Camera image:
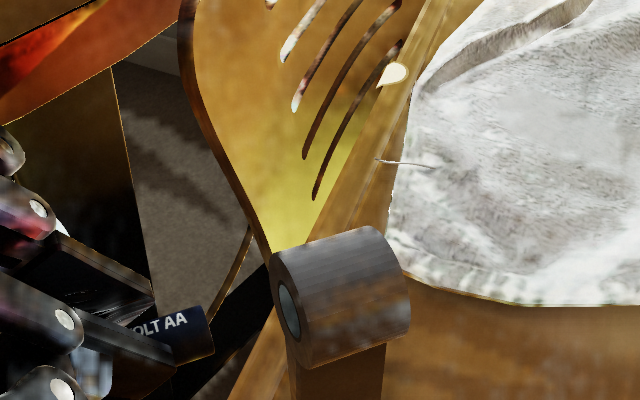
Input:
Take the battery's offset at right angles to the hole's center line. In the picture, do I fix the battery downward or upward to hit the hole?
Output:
Fix it downward in the picture.
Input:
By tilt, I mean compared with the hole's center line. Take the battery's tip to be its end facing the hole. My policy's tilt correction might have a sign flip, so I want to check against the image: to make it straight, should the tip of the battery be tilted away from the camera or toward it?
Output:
The tip should be tilted away from the camera.
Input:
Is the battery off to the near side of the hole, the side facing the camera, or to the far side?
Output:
far
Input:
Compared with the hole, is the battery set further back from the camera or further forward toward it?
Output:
Further back
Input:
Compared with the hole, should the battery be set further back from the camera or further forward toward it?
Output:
Further forward
